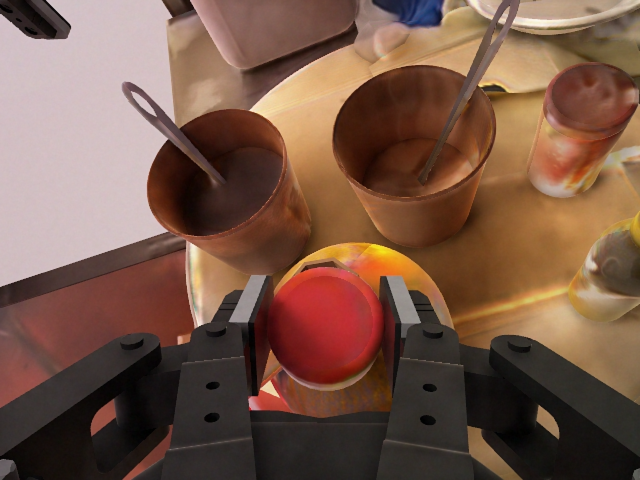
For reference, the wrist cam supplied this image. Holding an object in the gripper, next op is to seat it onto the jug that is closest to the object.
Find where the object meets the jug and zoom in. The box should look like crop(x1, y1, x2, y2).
crop(180, 200, 460, 480)
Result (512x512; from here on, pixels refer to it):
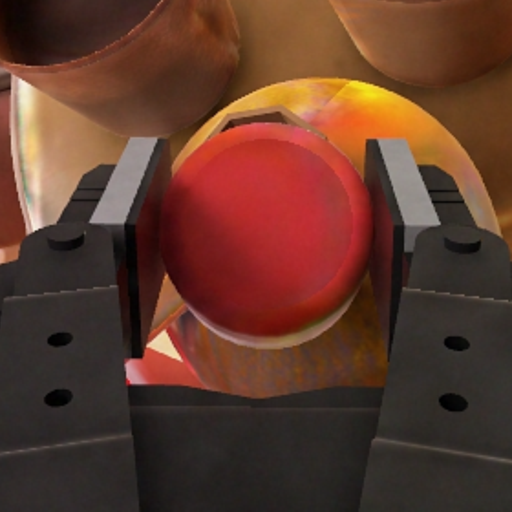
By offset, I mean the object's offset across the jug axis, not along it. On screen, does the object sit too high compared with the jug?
No
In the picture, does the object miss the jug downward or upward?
It misses downward in the picture.
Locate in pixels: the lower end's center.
(267, 248)
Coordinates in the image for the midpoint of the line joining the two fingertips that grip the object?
(266, 201)
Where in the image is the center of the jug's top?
(260, 173)
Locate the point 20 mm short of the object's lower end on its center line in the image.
(266, 223)
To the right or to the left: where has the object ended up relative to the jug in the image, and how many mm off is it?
To the right, 3 mm
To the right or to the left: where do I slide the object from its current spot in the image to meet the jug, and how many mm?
To the left, 3 mm
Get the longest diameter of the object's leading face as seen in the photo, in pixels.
194 px
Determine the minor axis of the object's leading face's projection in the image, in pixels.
192 px
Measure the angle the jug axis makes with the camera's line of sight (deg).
21.7°
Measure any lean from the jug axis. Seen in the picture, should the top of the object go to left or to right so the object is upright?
left
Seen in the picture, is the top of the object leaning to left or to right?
right
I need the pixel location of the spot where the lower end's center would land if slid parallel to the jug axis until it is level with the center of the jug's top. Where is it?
(276, 256)
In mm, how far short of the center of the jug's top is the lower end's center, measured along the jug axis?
7 mm
